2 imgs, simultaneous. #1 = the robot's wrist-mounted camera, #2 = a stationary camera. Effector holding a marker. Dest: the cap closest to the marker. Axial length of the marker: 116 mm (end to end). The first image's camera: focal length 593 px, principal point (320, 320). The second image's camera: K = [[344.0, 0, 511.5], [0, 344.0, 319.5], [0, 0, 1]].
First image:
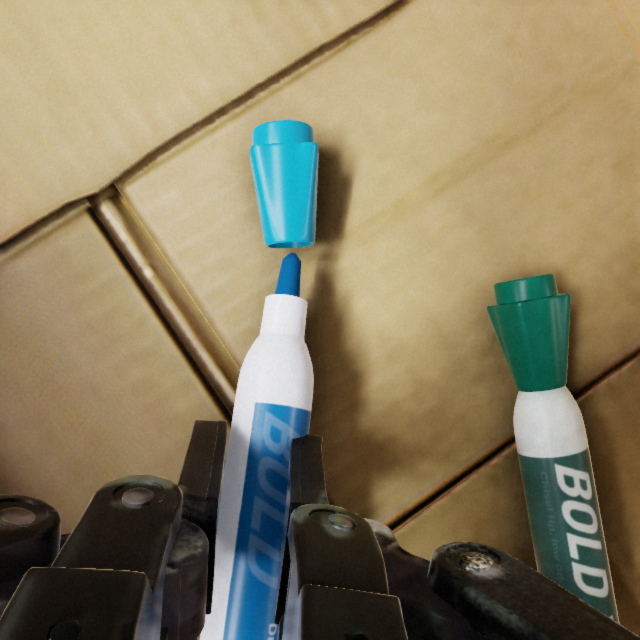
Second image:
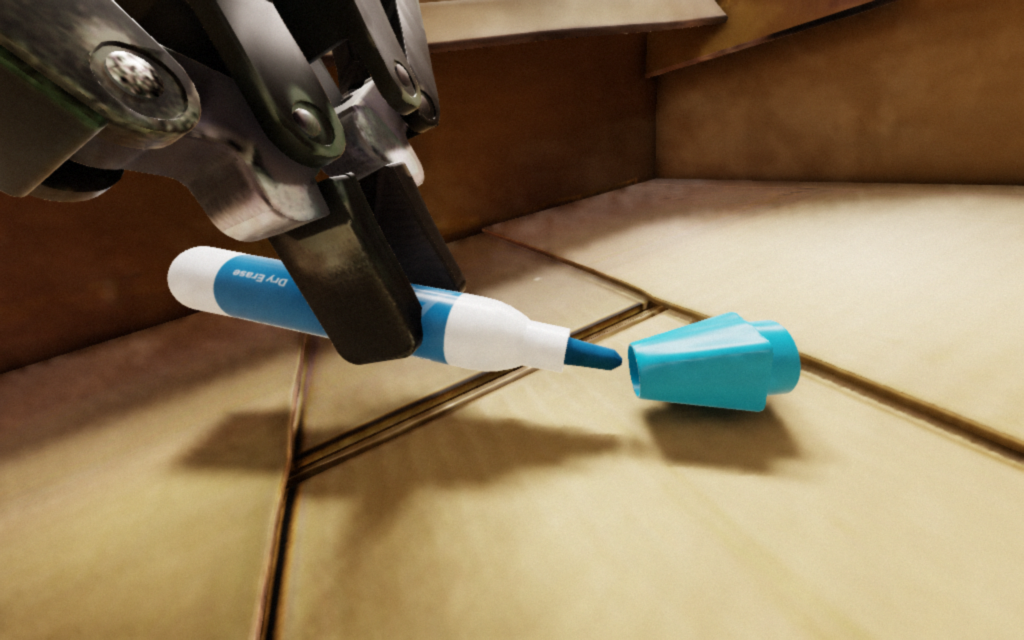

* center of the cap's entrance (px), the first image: (290, 244)
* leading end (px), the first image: (292, 253)
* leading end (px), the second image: (621, 361)
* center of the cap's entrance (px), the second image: (633, 370)
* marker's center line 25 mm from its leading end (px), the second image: (510, 339)
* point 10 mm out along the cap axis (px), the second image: (587, 375)
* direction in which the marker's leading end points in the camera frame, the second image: [0.96, 0.18, -0.21]
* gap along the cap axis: 2 mm
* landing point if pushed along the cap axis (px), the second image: (633, 360)
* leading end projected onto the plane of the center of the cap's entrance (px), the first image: (291, 243)
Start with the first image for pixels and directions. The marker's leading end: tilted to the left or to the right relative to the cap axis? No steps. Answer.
right
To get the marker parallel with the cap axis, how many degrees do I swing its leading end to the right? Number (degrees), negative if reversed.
-10
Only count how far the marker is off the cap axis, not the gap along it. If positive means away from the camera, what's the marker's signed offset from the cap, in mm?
-3 mm
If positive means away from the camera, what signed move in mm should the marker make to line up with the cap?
+3 mm
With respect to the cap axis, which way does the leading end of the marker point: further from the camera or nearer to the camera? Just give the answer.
further
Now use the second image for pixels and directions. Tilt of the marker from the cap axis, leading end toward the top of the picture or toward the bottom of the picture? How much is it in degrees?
18 degrees down
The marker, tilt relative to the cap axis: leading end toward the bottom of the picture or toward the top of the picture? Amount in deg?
18 degrees down
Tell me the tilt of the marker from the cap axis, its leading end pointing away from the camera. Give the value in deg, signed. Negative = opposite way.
0
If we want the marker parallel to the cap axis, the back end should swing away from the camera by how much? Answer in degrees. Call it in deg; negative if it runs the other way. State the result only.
0
